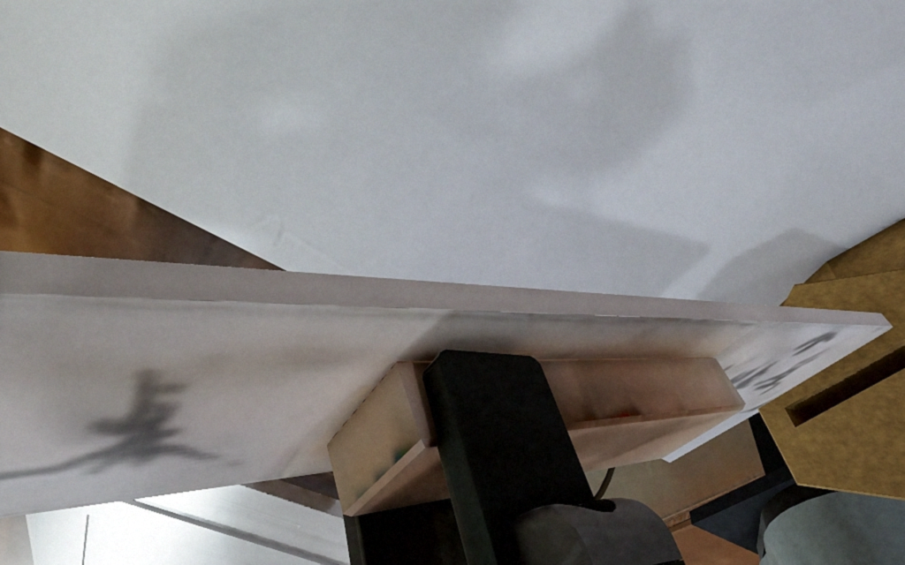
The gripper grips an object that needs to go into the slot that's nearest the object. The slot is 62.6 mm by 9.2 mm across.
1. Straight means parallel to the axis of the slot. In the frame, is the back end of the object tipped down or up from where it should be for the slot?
down

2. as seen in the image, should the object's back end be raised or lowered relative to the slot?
it should be raised.

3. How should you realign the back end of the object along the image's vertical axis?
Tilt it up

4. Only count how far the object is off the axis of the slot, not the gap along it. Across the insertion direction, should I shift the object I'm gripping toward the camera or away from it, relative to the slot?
I should shift it away from the camera.

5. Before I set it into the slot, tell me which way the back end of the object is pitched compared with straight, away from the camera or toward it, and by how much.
Toward the camera by 10°

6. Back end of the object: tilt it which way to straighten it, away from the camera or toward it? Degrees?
Away from the camera, 10°

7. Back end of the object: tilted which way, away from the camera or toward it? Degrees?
Toward the camera, 10°
